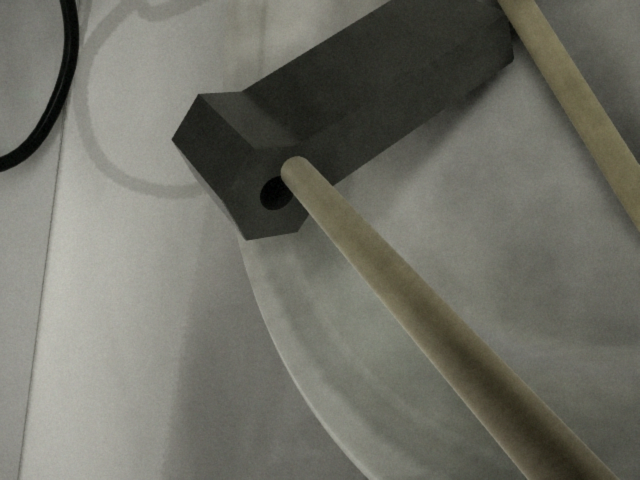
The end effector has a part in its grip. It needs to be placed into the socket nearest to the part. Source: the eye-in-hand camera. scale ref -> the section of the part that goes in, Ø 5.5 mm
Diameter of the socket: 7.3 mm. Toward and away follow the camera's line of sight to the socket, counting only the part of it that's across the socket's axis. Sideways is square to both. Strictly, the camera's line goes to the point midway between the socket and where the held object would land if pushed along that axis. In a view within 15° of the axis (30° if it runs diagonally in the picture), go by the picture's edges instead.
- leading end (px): [295, 170]
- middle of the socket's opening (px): [277, 193]
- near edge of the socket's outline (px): [266, 182]
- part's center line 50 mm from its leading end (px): [430, 322]
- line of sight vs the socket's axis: 38.8°
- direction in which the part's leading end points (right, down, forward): [-0.33, -0.42, 0.84]
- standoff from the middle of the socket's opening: 10 mm
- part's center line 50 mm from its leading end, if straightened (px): [485, 349]
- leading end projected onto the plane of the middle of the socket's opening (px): [270, 147]
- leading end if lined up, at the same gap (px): [301, 217]
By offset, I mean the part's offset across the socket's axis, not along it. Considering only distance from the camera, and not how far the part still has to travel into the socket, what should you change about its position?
Move it farther from the camera
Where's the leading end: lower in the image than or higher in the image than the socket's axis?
higher
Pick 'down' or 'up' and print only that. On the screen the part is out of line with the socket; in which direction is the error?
up
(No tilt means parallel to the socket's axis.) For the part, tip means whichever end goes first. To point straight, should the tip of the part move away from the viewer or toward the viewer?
toward
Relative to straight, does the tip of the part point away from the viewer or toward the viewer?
away
